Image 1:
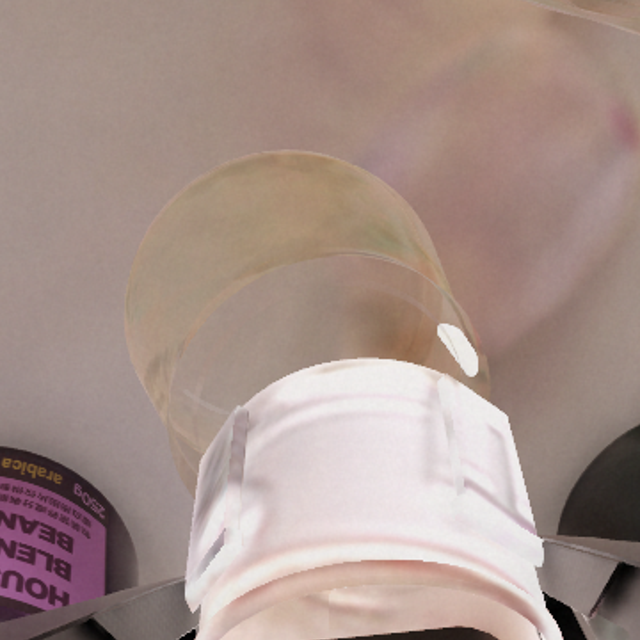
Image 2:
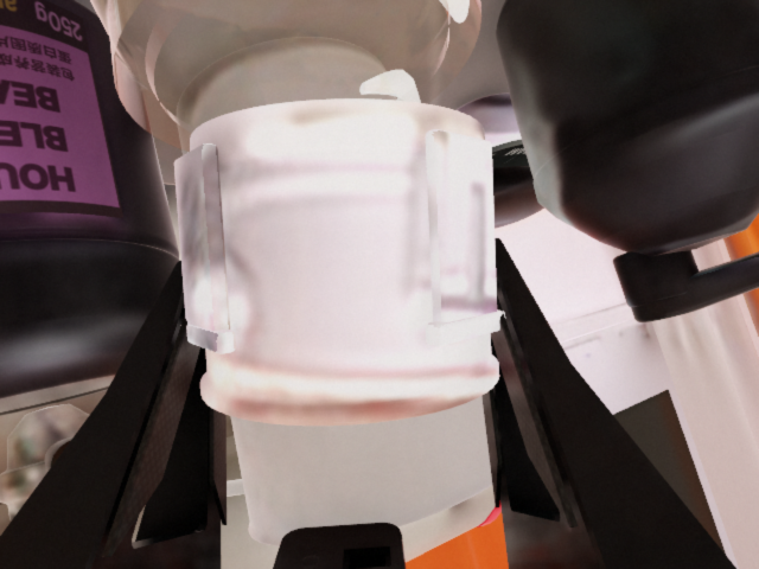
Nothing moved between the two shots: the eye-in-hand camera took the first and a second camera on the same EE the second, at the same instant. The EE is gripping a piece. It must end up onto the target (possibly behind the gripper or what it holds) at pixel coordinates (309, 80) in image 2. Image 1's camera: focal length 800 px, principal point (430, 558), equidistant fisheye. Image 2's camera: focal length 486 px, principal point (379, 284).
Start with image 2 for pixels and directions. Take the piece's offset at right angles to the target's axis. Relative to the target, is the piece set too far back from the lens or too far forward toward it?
Too far back from the lens, 10 mm.

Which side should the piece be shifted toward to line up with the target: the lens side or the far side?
the lens side

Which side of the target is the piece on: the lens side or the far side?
the far side

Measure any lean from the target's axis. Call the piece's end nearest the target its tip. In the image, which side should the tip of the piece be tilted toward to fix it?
Left

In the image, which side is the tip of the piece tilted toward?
Right

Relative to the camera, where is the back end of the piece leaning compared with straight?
Away from the camera

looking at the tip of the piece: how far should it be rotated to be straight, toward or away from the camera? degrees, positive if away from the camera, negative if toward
+12°

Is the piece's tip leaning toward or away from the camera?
It's leaning toward the camera.

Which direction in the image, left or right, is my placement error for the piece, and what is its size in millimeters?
Right, 3 mm

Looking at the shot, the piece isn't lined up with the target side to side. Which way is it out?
Right
